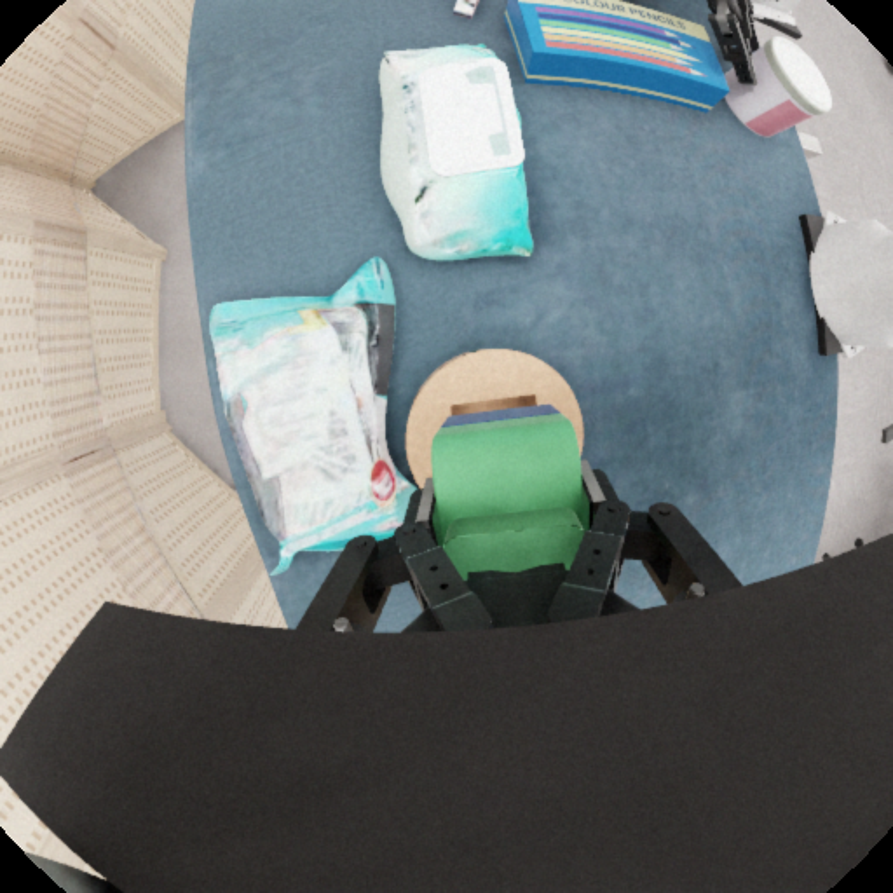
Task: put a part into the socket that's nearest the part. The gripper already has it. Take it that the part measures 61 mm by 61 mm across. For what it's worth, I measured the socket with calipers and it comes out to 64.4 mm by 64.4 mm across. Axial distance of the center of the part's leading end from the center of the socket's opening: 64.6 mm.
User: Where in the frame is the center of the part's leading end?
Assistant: (505, 460)
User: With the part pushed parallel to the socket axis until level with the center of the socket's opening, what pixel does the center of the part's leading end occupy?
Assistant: (488, 436)
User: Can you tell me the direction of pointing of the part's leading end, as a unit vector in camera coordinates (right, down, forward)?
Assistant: [0.11, -0.22, 0.97]
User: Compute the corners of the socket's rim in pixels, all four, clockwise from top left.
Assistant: (450, 405), (535, 394), (541, 475), (460, 488)
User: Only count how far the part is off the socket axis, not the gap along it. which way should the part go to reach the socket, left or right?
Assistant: right
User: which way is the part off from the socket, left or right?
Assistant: left
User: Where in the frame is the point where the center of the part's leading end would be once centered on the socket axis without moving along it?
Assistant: (517, 467)
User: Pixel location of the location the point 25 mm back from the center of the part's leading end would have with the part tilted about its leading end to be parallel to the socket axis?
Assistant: (514, 473)
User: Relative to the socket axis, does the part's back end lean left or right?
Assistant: Left
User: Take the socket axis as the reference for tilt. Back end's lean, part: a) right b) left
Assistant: b
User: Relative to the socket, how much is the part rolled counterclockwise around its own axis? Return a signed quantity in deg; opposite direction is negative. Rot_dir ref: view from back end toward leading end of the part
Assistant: 1
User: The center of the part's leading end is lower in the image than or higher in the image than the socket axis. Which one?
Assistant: Higher
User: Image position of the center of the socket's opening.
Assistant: (498, 441)
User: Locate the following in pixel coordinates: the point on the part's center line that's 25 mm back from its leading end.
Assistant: (506, 472)
